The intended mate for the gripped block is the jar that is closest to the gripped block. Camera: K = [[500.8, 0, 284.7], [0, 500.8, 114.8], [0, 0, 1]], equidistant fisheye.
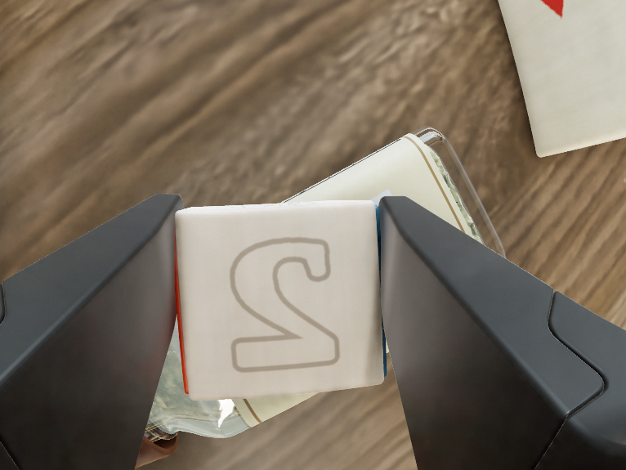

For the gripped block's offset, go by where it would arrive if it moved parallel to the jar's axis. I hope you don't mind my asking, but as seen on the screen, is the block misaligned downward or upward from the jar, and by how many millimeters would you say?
Upward, 5.5 mm

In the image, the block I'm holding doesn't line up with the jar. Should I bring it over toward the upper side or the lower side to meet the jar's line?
lower

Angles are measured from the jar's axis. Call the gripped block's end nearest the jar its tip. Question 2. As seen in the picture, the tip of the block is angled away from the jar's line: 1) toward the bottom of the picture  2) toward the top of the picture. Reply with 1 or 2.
2

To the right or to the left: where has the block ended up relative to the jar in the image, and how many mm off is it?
To the left, 8.3 mm

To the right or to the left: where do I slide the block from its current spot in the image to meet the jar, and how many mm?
To the right, 8.3 mm

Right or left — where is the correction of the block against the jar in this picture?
Right
